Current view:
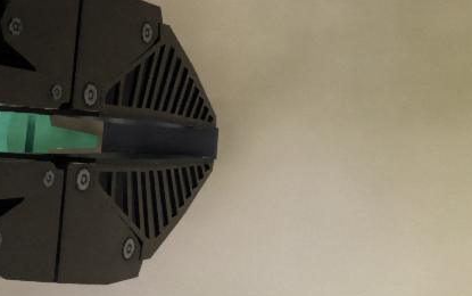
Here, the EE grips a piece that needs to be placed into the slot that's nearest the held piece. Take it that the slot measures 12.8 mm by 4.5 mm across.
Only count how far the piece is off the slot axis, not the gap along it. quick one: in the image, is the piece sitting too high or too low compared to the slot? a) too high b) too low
a
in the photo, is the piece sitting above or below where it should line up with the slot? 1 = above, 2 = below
1
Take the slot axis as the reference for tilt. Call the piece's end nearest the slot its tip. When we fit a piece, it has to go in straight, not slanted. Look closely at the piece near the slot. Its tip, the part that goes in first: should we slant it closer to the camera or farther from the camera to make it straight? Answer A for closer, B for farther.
A
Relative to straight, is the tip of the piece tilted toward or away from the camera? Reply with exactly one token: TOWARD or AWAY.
AWAY
